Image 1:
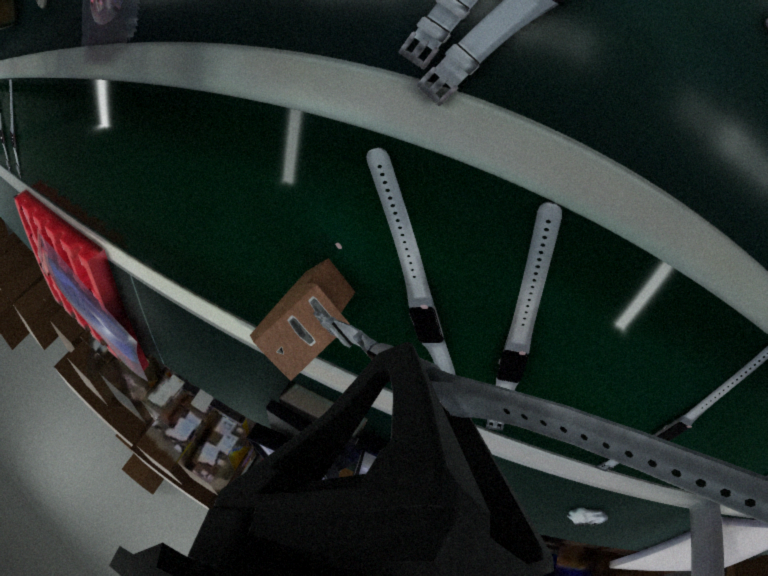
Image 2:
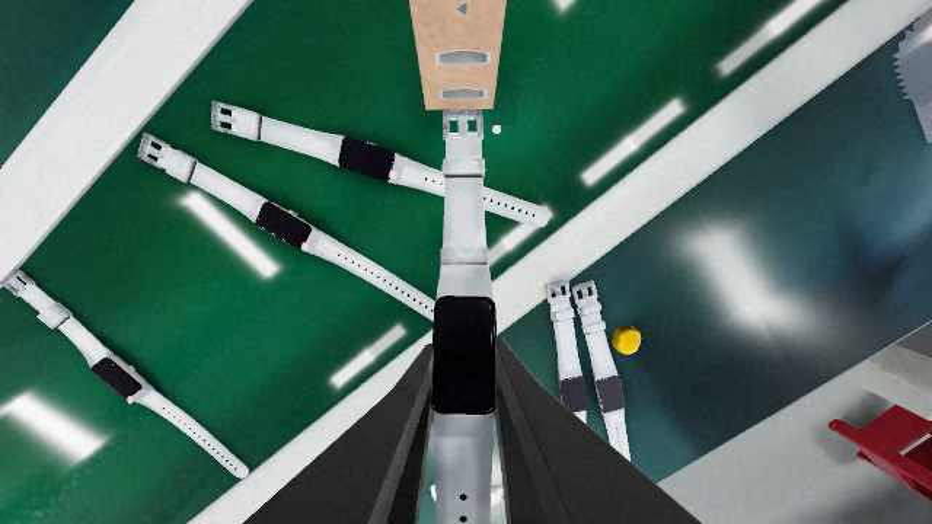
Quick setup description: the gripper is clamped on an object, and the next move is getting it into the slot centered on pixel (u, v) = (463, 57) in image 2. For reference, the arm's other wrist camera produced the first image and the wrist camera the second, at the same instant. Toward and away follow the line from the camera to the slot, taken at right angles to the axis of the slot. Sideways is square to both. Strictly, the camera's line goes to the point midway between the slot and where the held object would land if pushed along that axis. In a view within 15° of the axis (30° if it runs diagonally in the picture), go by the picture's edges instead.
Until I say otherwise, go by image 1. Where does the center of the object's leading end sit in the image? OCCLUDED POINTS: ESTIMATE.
(322, 323)
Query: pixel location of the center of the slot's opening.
(301, 331)
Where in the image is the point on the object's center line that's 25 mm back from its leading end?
(334, 329)
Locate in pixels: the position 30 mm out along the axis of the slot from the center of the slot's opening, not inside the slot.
(311, 338)
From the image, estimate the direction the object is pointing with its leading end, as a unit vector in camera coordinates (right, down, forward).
[-0.46, -0.07, 0.88]
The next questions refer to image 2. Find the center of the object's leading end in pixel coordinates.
(462, 109)
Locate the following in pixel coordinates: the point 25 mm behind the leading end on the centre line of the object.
(462, 149)
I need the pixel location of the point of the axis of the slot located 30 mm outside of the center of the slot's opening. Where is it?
(464, 105)
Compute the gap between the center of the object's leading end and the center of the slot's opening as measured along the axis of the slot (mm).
18.9 mm
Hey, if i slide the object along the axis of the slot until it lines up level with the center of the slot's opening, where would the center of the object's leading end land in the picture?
(461, 82)
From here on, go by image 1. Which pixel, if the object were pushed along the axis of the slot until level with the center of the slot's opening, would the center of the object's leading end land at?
(315, 319)
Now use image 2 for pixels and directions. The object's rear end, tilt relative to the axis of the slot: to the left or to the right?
Left
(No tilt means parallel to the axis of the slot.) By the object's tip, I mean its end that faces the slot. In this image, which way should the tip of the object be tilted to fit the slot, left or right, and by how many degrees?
Left, 2 degrees
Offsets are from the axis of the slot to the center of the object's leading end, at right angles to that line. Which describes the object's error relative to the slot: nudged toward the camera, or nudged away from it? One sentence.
It's nudged away from the camera.
